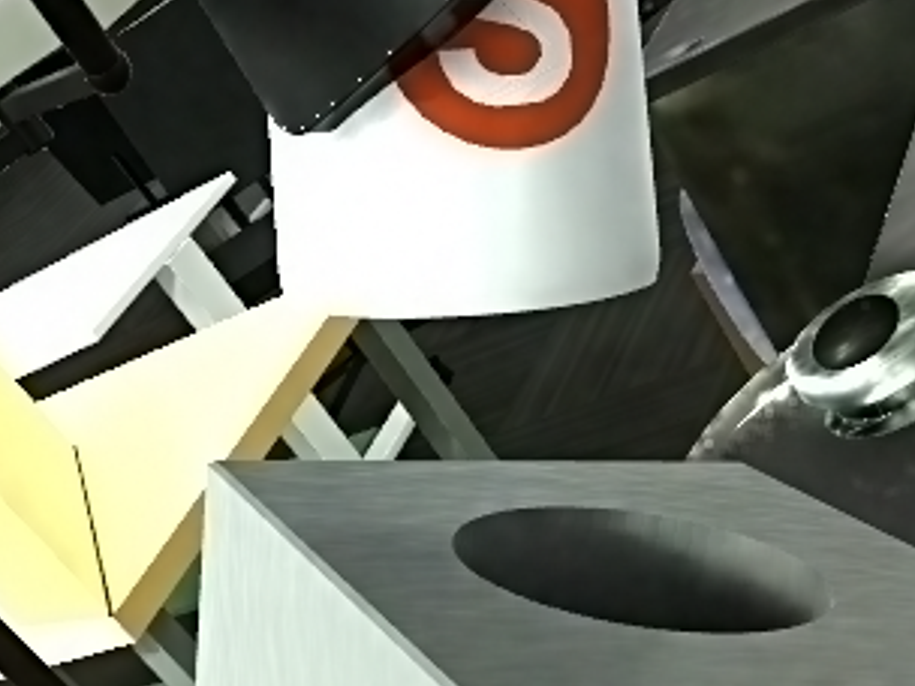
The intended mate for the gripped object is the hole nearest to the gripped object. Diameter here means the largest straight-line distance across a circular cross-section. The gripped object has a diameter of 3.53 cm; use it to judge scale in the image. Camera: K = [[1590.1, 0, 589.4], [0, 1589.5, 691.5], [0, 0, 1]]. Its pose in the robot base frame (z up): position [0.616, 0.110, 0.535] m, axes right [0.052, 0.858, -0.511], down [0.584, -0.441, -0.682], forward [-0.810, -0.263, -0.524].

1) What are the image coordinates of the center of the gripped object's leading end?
(473, 291)
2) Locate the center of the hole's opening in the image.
(643, 563)
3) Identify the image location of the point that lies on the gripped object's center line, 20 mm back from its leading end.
(455, 62)
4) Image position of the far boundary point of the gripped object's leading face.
(486, 268)
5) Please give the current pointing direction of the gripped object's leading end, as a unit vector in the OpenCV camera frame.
[0.05, 0.93, 0.37]
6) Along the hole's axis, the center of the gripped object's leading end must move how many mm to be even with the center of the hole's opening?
21 mm
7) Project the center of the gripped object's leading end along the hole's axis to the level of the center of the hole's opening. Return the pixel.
(449, 508)
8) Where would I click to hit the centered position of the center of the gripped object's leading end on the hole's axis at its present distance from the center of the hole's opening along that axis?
(679, 337)
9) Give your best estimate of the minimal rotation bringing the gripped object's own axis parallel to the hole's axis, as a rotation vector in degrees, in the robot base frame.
[-11, -1, -3]
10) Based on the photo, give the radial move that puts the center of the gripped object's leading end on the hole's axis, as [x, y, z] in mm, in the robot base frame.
[11.3, 15.7, -9.6]
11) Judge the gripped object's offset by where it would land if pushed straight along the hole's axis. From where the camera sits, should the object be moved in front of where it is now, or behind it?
in front
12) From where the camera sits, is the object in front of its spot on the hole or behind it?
behind
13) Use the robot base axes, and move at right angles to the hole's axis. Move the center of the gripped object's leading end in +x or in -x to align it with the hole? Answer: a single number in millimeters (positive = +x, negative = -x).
11
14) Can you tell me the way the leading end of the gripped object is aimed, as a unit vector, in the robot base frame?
[0.25, -0.46, -0.85]
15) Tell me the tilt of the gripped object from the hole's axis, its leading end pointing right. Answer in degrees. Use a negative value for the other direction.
11
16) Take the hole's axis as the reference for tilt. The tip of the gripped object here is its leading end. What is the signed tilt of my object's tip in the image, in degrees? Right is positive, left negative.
11°
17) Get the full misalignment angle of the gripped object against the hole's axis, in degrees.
11°
